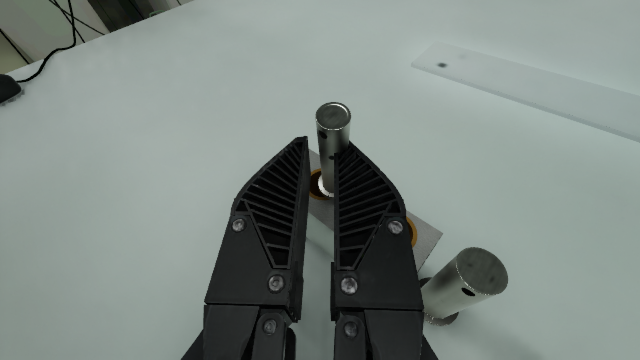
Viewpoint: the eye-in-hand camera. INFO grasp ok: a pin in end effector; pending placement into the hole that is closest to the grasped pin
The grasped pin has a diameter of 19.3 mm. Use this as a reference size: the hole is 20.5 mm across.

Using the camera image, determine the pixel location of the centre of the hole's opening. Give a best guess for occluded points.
(323, 183)

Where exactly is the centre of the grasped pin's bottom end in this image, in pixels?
(333, 184)

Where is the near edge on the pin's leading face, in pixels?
(334, 199)

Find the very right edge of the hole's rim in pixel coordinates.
(340, 182)

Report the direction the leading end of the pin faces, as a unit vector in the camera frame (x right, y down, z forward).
[0.06, 0.42, 0.90]

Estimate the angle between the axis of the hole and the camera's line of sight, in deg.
36 deg

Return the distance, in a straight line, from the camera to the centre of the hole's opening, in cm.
15.6 cm

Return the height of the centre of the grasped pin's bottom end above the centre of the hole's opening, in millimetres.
4 mm

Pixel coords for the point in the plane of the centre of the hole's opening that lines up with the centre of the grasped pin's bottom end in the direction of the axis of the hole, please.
(334, 188)

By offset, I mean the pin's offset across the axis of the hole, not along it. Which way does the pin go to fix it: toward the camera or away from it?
Away from the camera, 4 mm.

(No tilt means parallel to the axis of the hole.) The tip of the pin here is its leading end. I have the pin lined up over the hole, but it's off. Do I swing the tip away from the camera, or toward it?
Toward the camera.

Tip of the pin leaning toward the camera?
No
